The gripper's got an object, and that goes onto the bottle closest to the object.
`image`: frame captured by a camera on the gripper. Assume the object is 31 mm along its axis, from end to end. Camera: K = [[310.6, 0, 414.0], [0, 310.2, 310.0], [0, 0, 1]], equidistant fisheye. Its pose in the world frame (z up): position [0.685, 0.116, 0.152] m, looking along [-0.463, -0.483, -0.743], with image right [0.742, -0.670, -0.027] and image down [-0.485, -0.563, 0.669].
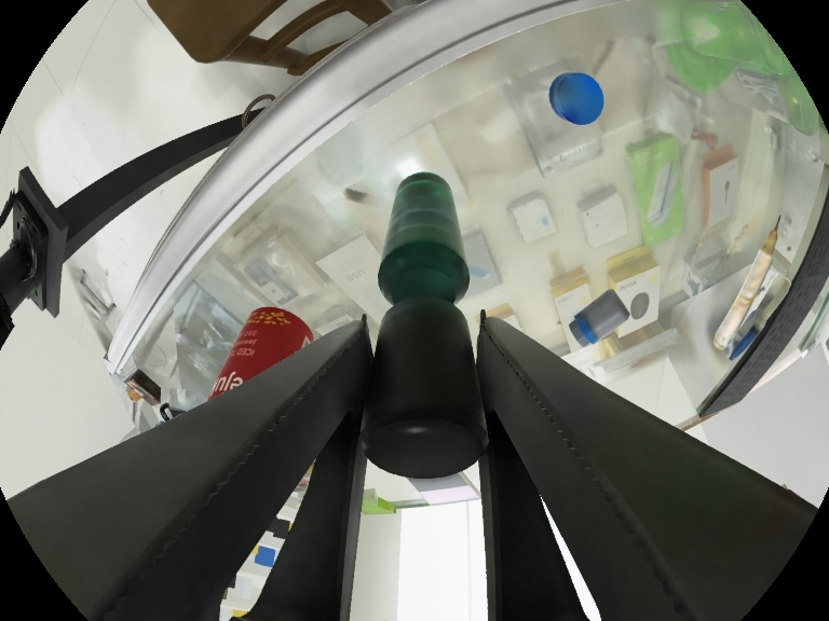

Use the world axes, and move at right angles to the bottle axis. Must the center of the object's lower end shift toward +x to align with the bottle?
No
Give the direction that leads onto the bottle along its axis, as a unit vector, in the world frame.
[0.00, 0.00, -1.00]
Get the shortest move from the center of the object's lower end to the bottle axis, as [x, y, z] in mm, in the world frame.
[-3.4, -3.6, 0.0]
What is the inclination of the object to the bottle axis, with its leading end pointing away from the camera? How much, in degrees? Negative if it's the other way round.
8.9
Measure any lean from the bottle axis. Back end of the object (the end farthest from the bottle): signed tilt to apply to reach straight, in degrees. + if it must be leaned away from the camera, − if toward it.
8.9°
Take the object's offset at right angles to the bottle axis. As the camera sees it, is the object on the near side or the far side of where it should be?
the near side
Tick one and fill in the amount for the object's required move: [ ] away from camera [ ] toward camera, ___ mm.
Away from camera, 4.9 mm
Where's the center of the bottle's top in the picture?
[423, 295]
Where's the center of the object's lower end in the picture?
[424, 334]
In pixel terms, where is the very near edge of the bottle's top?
[423, 266]
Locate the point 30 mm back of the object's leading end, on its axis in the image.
[423, 446]
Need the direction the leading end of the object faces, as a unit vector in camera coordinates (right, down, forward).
[0.03, -0.55, 0.84]
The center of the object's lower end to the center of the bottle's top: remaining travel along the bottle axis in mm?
20.5 mm
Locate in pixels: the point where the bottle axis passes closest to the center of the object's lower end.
[423, 348]
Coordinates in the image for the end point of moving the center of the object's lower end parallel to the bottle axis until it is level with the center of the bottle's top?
[424, 281]
